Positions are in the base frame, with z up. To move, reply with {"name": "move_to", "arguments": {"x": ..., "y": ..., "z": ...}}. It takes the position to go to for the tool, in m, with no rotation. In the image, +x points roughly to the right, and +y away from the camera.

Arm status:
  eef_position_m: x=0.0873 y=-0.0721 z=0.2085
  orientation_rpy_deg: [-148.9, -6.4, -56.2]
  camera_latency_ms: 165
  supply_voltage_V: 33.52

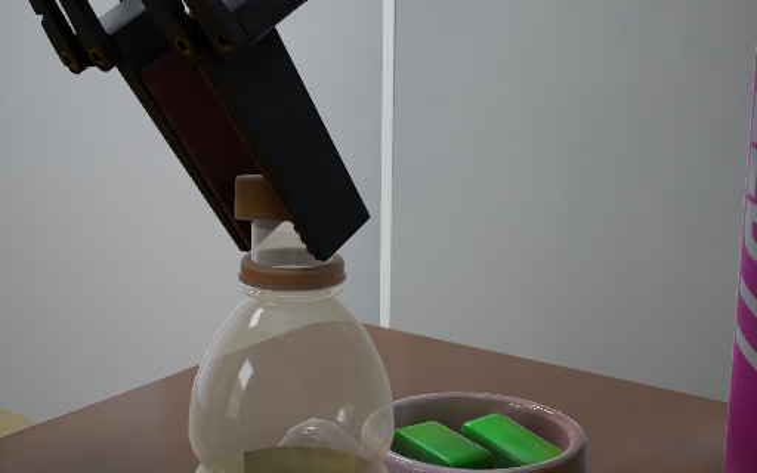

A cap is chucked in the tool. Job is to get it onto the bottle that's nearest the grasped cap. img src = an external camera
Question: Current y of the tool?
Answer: -0.0721
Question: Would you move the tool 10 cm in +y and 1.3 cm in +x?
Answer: {"name": "move_to", "arguments": {"x": 0.1003, "y": 0.0279, "z": 0.2085}}
